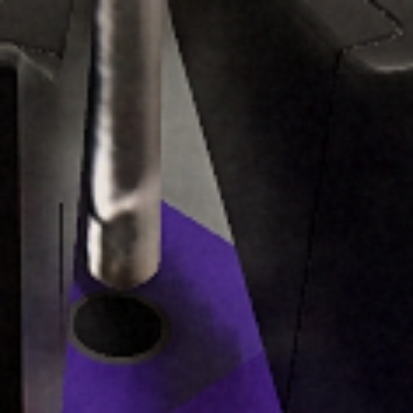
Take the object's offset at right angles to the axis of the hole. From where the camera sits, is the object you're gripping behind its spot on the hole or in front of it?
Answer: Behind
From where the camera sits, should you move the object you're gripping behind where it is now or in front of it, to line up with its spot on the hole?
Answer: In front
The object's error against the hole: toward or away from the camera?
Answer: Away
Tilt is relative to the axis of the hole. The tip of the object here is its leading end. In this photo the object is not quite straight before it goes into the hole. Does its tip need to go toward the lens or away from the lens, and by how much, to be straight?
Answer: Toward the lens, 2°
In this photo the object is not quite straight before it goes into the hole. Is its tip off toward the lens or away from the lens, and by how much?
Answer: Away from the lens, 2°
